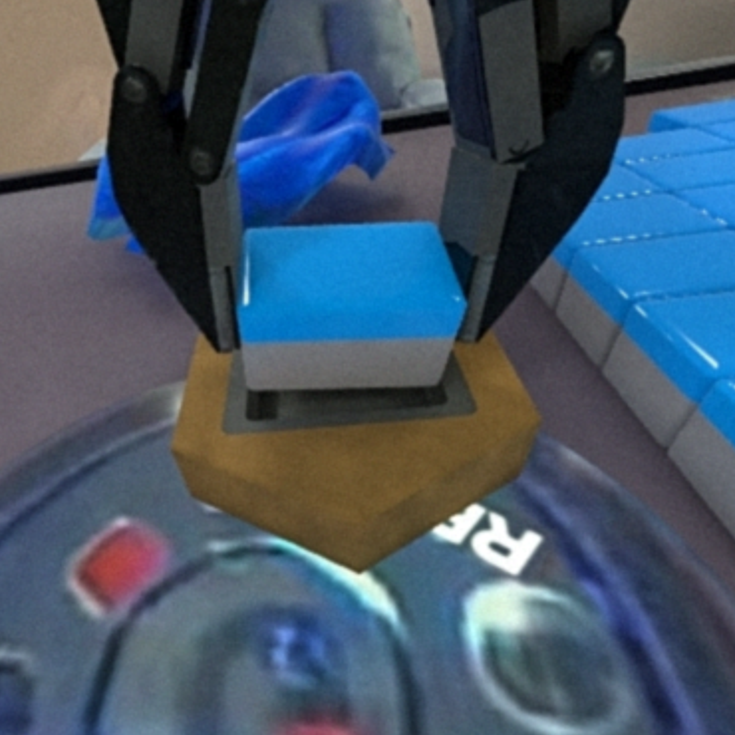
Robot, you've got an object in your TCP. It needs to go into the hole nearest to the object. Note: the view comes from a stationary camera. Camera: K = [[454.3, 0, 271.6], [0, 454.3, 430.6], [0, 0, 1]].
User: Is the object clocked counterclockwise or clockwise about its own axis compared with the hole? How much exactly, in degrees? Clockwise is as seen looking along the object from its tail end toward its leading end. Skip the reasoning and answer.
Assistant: 0°

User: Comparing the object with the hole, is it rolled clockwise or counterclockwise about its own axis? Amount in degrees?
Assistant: 0°

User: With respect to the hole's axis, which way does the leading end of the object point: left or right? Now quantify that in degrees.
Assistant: left, 6°

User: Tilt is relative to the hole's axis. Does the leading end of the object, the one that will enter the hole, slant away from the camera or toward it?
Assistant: away

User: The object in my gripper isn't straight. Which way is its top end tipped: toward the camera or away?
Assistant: Toward the camera.

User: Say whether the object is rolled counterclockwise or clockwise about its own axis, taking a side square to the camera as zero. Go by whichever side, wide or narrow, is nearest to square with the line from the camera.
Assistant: counterclockwise
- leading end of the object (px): [337, 344]
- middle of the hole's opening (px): [338, 367]
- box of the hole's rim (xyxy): [244, 321, 450, 421]
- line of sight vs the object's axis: 48°
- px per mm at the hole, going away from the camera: 2.0
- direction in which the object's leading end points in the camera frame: [0.05, 0.60, 0.80]
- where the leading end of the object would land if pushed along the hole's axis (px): [338, 367]
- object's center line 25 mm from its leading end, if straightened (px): [333, 261]
